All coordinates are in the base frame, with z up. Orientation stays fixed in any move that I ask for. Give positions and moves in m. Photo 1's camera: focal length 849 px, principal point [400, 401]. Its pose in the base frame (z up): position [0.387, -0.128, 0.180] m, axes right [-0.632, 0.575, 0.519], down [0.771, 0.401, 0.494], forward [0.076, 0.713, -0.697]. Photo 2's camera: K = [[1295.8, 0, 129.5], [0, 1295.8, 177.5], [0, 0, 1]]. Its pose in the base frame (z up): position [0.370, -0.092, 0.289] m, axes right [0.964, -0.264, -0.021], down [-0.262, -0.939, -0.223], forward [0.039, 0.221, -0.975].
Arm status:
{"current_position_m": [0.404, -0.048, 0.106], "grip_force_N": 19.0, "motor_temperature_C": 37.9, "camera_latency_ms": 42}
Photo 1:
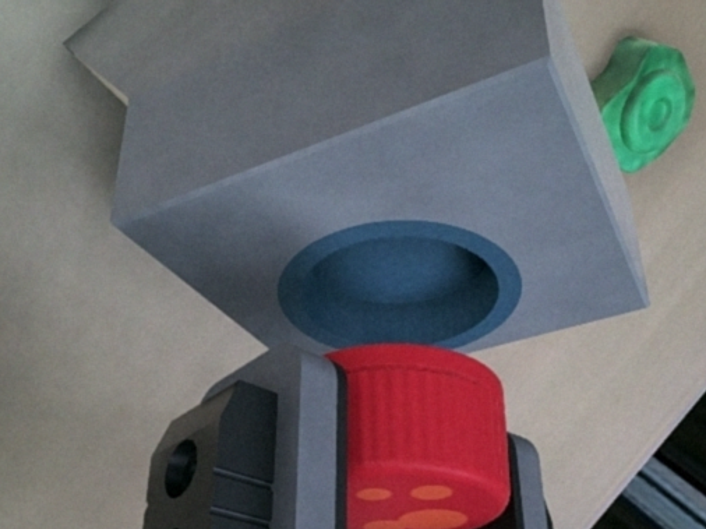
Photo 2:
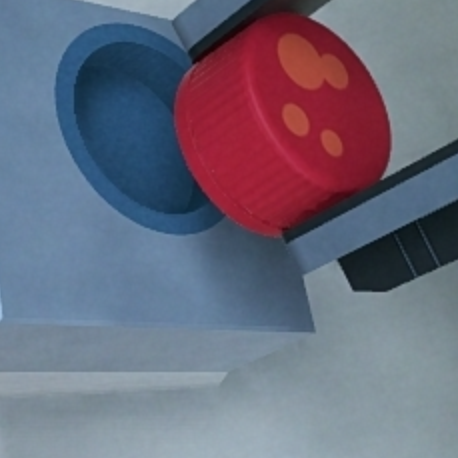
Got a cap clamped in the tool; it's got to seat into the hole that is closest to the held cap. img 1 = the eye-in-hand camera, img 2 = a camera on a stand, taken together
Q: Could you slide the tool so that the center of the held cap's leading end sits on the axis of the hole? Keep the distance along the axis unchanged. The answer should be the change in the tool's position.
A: [0.006, 0.016, -0.006]
